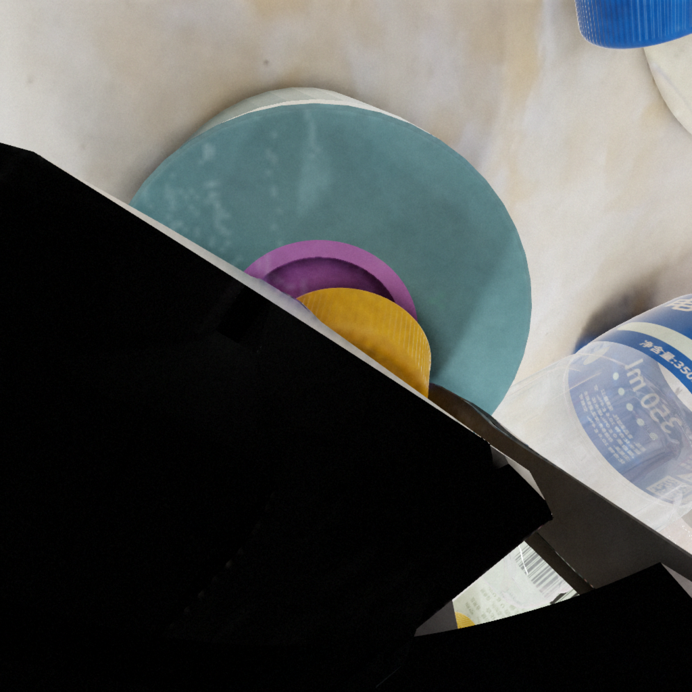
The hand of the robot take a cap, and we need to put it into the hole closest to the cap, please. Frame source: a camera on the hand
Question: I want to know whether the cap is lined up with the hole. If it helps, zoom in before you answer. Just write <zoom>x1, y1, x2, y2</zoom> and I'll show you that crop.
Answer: <zoom>140, 160, 530, 550</zoom>
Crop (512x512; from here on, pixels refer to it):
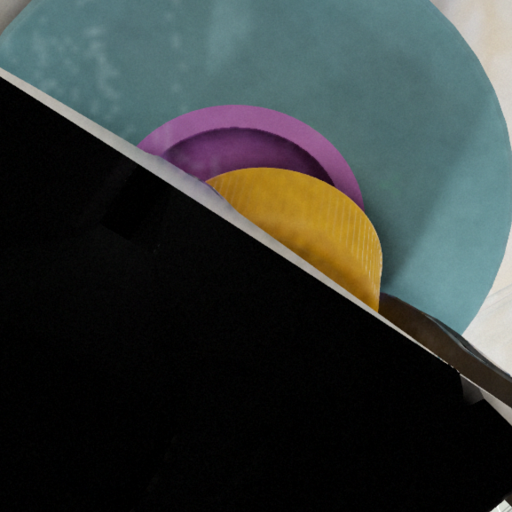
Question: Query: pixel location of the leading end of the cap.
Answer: (273, 257)
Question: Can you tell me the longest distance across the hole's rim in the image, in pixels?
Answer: 215
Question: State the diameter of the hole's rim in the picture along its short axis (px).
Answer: 193
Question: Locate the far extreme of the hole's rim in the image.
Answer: (239, 321)
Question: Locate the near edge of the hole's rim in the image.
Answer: (233, 127)
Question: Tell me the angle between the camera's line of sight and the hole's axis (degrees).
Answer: 26
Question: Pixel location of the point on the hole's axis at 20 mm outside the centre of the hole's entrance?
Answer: (234, 305)
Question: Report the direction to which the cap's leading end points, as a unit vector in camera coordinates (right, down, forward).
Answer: [0.14, -0.63, 0.76]
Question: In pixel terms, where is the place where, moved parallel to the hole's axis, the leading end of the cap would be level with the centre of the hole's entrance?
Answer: (272, 240)
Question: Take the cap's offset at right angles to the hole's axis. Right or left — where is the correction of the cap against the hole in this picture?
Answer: Left
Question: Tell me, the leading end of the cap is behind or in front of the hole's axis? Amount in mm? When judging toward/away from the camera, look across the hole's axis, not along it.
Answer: 1.6 mm behind
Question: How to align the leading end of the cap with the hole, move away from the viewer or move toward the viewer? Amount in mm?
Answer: 1.6 mm toward
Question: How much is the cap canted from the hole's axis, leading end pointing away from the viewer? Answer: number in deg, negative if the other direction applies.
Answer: -13
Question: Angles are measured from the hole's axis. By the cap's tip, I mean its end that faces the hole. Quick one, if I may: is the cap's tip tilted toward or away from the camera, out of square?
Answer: Toward
